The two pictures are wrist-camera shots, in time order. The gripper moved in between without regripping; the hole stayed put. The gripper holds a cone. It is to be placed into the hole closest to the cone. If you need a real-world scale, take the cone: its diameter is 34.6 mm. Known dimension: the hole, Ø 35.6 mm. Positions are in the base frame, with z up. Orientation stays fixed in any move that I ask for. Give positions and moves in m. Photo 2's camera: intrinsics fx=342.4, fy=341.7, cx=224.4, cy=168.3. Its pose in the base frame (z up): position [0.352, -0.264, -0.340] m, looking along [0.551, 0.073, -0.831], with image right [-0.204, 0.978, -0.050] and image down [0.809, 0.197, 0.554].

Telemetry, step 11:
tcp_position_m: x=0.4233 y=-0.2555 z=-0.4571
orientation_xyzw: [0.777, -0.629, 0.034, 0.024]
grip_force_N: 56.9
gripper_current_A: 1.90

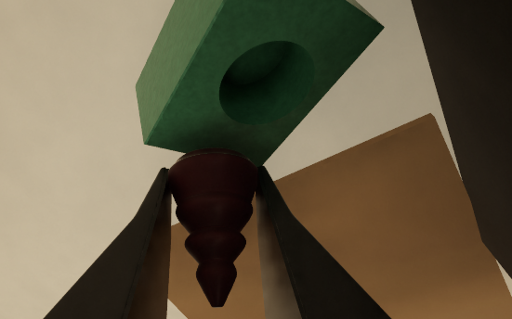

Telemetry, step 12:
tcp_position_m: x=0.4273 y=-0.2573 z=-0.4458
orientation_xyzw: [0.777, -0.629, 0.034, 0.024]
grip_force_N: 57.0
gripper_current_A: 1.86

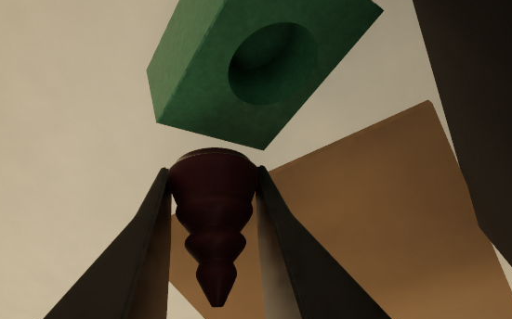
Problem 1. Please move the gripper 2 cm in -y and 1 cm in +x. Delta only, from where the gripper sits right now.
x=0.0100 y=-0.0200 z=0.0000
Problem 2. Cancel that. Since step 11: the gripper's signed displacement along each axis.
x=0.0040 y=-0.0018 z=0.0113
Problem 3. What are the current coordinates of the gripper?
x=0.4273 y=-0.2573 z=-0.4458
